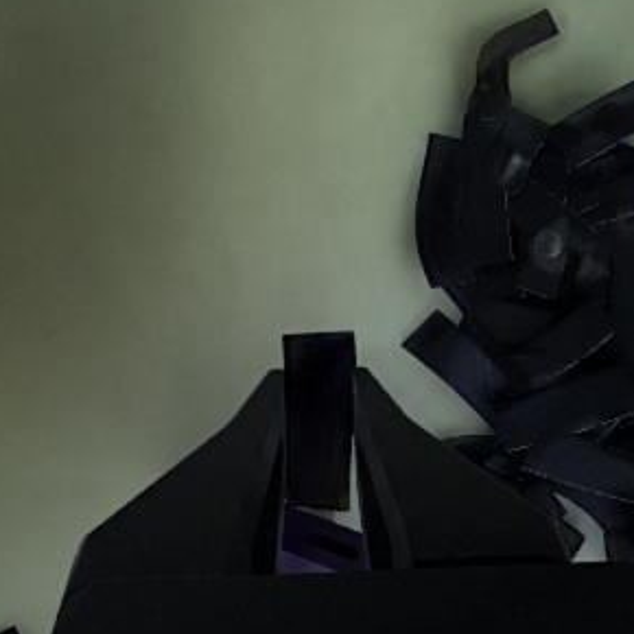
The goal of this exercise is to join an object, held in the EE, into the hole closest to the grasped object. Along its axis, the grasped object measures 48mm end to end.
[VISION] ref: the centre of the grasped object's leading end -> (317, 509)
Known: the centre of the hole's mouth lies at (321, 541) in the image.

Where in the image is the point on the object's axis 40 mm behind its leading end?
(323, 363)
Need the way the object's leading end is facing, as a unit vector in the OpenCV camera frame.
[-0.04, 0.93, 0.36]
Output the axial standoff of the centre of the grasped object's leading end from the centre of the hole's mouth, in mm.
2.9 mm
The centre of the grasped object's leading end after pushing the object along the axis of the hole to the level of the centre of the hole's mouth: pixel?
(314, 518)
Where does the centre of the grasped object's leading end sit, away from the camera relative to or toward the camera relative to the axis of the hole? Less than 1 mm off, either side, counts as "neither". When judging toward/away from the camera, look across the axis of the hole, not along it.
Away
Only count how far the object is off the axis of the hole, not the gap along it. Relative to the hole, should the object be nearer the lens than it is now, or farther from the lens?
Nearer
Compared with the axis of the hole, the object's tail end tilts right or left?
Left
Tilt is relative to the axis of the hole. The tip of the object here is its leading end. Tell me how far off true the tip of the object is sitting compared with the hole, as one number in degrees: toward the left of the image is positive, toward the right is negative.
-15°
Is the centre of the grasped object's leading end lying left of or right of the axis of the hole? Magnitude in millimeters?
Left, 3.6 mm
